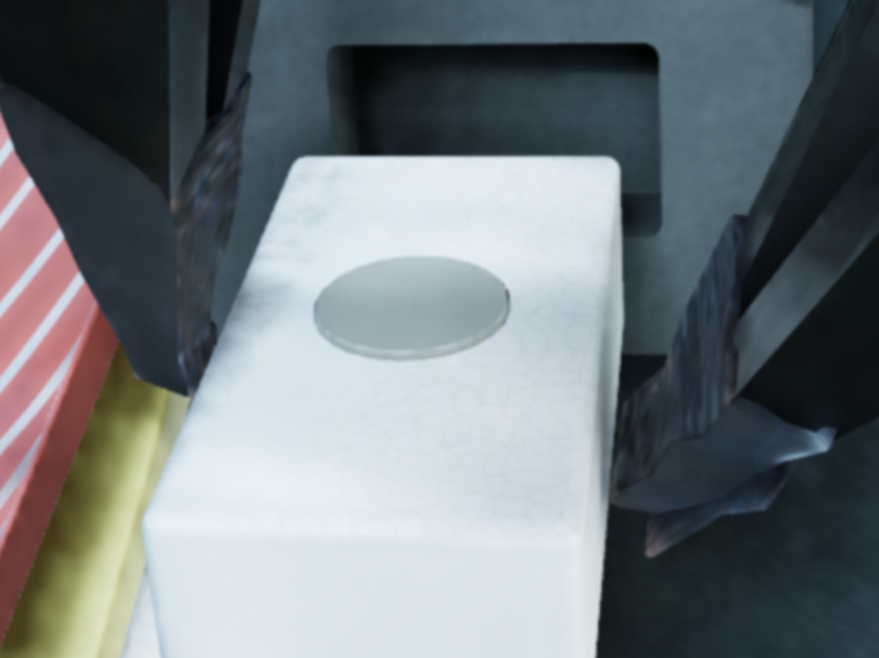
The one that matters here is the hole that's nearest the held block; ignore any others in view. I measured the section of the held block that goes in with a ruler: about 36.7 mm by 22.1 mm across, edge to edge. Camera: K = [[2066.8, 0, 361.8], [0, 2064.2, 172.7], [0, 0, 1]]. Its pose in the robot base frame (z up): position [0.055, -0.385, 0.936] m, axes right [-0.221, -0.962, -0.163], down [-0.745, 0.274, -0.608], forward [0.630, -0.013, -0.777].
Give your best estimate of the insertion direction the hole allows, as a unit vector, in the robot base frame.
[0.80, -0.30, -0.53]

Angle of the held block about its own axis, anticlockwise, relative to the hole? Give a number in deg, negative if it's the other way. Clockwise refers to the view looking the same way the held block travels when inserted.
-1
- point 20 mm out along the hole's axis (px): (466, 205)
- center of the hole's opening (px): (493, 141)

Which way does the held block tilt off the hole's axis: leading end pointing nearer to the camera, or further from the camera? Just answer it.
nearer

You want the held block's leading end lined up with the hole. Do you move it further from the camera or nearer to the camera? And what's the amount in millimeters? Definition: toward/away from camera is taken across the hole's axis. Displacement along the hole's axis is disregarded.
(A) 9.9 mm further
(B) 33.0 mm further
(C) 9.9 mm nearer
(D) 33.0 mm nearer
C

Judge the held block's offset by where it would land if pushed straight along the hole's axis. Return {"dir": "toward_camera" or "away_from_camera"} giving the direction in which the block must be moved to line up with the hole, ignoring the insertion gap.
{"dir": "toward_camera"}
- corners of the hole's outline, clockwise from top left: (324, 45), (658, 42), (662, 237), (339, 233)

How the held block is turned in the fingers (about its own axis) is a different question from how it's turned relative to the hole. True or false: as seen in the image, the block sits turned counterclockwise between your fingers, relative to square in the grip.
True

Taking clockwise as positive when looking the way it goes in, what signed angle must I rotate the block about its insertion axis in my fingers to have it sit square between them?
18°
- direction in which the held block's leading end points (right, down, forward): [0.15, -0.44, 0.89]
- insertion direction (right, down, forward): [0.20, -0.36, 0.91]

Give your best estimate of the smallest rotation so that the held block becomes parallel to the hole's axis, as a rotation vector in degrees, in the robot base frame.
[1, 5, -2]
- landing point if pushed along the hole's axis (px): (468, 216)
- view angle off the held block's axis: 29°
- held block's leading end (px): (459, 239)
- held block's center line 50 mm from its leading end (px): (398, 493)

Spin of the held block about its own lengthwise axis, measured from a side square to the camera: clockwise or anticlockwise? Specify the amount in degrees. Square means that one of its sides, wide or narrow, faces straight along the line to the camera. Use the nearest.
anticlockwise, 15°
